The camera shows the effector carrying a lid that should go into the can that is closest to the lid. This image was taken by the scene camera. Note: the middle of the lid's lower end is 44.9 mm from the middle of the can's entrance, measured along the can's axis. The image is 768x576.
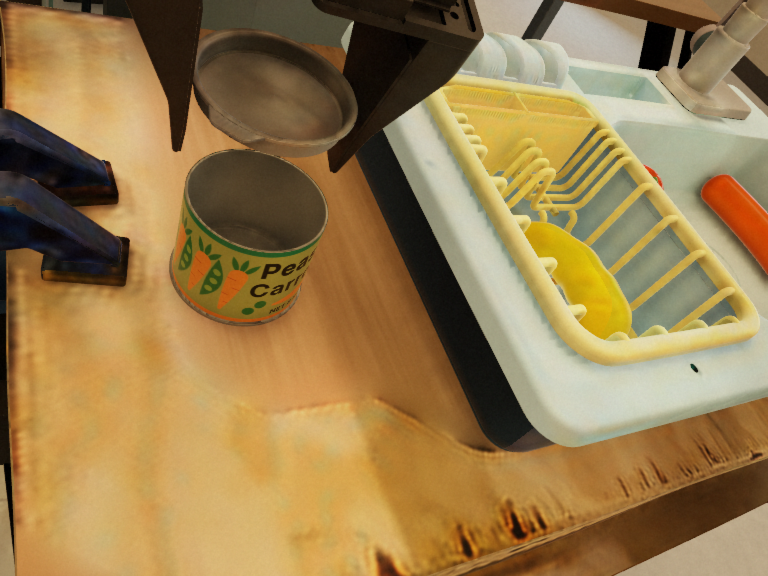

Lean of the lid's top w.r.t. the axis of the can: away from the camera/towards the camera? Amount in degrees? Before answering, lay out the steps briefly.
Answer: If it were straight, the lid would be seen about 56° from end-on
It's seen about 53° from end-on
Its top leans 56 - 53 = 3° towards the camera, so its bottom points away from the camera
Answer: 3° towards
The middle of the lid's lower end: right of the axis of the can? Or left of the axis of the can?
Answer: left
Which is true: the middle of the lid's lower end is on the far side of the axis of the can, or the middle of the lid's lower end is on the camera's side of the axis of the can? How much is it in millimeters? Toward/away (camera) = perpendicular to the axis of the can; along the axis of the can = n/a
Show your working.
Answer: Bottom at (271, 103), can at (259, 197)
Gap along the axis ≈ 44.9 mm
Pushed straight in, it lands at (249, 185)
Its miss has a component of 8.5 px away from the camera
Scale that way ≈ 1.52 px/mm
Offset = 8.5 / 1.52 = 5.6 mm
Answer: 5.6 mm to the far side
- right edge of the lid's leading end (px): (342, 129)
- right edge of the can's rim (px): (325, 217)
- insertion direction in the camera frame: [-0.36, 0.60, 0.72]
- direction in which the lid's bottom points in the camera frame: [-0.39, 0.56, 0.74]
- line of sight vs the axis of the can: 47°
